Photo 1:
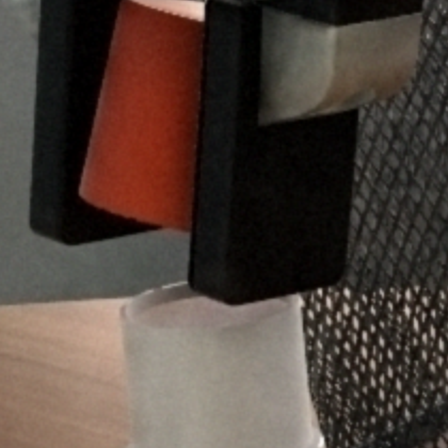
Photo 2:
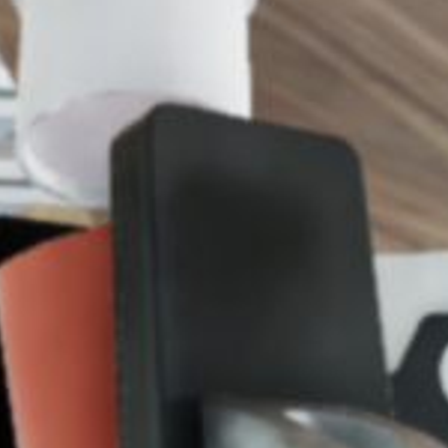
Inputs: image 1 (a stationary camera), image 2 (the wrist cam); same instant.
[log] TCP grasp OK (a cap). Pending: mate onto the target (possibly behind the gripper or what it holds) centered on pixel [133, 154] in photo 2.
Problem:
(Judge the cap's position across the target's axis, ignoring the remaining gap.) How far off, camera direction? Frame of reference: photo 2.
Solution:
2.9 mm too close to the camera.

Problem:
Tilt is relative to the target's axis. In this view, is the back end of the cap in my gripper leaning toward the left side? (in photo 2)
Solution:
No

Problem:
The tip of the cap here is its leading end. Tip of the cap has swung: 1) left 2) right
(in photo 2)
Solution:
1

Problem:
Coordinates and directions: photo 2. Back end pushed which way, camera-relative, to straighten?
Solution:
Toward the camera.

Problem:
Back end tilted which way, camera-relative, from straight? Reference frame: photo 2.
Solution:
Away from the camera.

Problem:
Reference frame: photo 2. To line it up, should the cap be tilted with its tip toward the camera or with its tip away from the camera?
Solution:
Tilt it 15° with its tip away from the camera.
